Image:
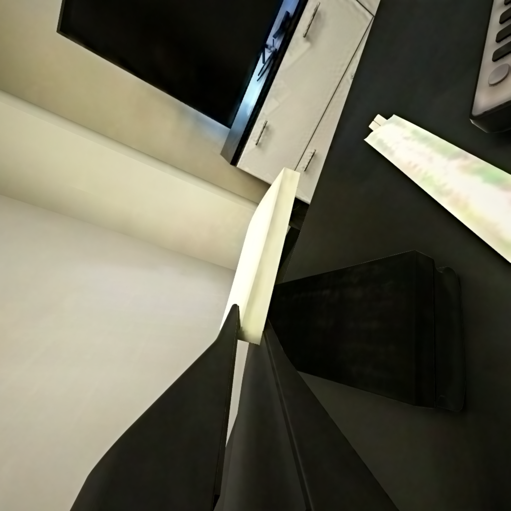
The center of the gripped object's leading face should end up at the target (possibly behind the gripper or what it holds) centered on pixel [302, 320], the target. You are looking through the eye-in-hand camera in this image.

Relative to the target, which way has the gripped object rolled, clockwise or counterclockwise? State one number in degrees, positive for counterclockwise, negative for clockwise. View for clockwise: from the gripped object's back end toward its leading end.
-3
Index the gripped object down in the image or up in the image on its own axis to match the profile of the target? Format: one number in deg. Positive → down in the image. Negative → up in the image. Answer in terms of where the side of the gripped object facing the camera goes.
-3
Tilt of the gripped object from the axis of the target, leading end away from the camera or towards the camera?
towards
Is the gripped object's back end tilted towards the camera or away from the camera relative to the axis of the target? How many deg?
away, 12°
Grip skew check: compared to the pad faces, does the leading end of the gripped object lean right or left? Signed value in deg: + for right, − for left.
90
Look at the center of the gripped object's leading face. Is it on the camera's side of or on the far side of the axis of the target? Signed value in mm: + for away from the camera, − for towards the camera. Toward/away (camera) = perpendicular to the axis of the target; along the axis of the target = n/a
9
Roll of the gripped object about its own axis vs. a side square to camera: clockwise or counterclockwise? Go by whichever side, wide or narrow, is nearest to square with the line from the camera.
counterclockwise
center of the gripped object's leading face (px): (260, 267)
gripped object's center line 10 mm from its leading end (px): (243, 262)
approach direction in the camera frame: [0.88, 0.31, 0.35]
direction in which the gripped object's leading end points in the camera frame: [0.94, 0.30, 0.15]
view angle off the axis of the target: 55°
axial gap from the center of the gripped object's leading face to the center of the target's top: 30 mm
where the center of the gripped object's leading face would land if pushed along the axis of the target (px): (303, 282)
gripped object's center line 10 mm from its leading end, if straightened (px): (244, 262)
